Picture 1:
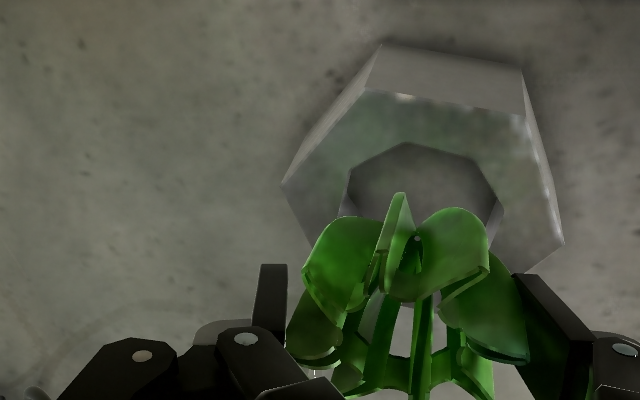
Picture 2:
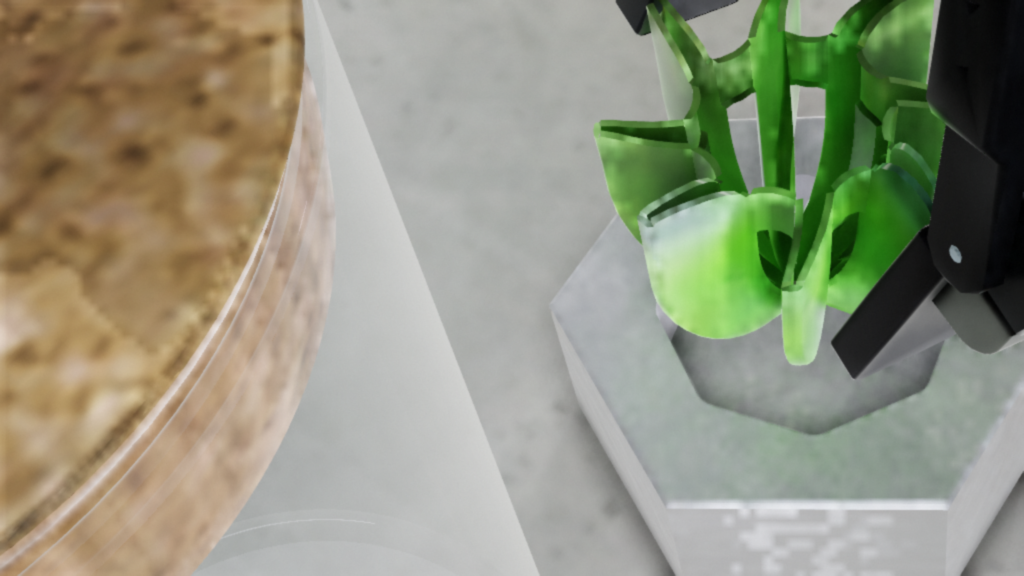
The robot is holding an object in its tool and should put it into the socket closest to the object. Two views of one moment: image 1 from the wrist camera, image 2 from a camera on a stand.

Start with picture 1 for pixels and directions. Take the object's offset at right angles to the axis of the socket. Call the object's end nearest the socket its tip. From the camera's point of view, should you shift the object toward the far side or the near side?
The near side
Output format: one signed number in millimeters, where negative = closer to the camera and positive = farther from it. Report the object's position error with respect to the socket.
2
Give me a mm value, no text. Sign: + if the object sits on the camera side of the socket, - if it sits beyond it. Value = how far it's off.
-2
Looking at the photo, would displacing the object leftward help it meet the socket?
Yes
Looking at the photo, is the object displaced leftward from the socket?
No
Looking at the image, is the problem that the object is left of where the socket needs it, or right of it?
It's right of it.
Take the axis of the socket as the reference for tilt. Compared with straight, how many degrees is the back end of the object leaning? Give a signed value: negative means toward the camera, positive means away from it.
-2°
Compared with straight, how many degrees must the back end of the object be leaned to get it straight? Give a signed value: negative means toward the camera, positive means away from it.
+2°
